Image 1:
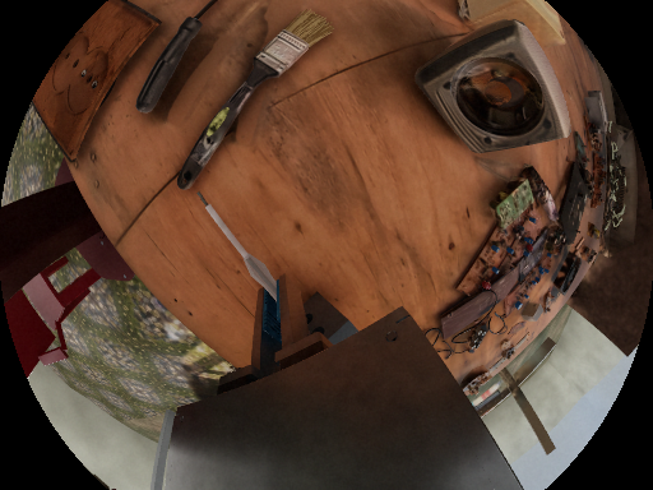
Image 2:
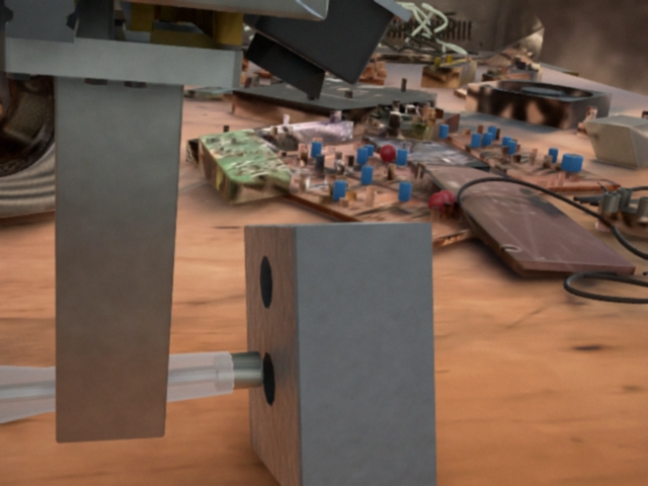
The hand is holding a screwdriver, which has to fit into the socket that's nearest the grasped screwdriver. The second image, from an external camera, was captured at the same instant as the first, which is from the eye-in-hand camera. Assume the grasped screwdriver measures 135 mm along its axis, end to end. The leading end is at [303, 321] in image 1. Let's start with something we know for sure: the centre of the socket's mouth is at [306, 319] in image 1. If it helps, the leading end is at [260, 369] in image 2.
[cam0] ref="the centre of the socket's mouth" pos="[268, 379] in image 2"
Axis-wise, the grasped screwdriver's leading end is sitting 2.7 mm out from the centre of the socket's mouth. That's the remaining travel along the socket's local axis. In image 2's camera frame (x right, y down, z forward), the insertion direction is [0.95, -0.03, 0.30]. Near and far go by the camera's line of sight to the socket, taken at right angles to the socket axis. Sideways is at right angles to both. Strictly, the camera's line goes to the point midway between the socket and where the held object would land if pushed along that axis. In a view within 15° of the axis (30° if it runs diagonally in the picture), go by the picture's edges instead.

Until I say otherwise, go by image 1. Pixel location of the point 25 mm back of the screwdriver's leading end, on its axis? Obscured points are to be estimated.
[286, 303]
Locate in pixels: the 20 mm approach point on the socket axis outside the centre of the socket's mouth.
[293, 305]
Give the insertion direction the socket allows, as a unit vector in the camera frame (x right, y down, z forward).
[0.53, 0.74, 0.42]
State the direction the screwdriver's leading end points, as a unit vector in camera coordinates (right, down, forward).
[0.51, 0.77, 0.39]
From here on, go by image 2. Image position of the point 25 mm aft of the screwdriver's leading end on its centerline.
[154, 379]
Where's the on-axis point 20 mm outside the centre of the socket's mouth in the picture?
[187, 386]
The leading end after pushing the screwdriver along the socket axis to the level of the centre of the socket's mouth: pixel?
[271, 368]
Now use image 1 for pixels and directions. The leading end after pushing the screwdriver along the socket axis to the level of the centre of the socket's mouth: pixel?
[305, 323]
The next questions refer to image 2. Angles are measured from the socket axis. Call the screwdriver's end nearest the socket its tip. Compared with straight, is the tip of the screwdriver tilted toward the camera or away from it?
The tip is tilted 2° toward the camera.
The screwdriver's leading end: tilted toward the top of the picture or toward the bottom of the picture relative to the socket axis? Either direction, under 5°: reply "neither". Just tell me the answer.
neither
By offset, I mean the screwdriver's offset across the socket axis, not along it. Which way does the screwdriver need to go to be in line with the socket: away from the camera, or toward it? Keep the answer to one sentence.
It needs to go away from the camera.
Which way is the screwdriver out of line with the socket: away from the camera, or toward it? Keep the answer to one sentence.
It is out of line toward the camera.
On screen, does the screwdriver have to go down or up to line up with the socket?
Down
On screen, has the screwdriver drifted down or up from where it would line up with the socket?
Up
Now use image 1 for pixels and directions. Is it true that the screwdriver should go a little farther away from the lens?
Yes
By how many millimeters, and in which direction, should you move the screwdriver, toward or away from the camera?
3.0 mm away from the camera
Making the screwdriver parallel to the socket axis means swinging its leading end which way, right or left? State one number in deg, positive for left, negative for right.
-2
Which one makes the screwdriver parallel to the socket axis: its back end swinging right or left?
left
